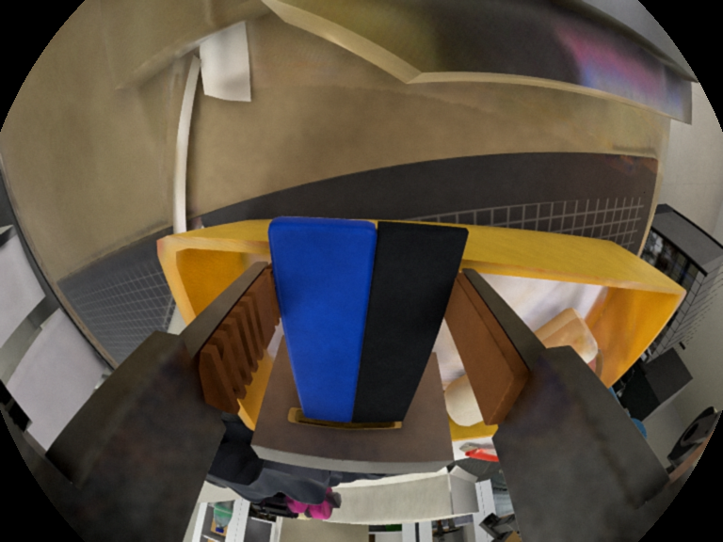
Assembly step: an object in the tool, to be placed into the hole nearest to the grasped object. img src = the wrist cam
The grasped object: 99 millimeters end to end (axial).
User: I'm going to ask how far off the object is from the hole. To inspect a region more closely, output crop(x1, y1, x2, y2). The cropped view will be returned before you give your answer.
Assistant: crop(130, 140, 490, 500)
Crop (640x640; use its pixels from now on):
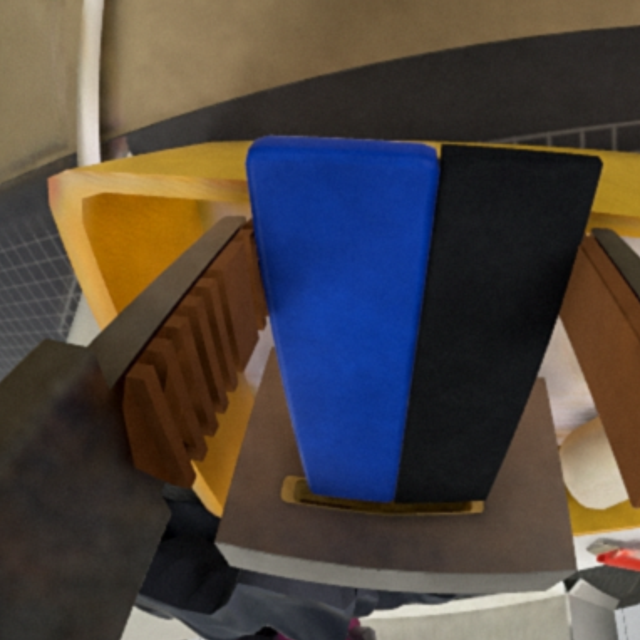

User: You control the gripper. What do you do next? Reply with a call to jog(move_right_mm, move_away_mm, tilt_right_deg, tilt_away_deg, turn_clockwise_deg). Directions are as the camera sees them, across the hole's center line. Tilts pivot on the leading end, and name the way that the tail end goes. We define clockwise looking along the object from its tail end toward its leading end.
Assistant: jog(-3.8, -1.1, 4, 1, 0)
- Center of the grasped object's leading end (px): [400, 495]
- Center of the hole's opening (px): [383, 501]
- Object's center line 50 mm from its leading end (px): [413, 389]
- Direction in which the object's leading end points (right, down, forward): [-0.07, 0.82, 0.57]
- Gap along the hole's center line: 4 mm
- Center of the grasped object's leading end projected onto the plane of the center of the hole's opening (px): [398, 501]
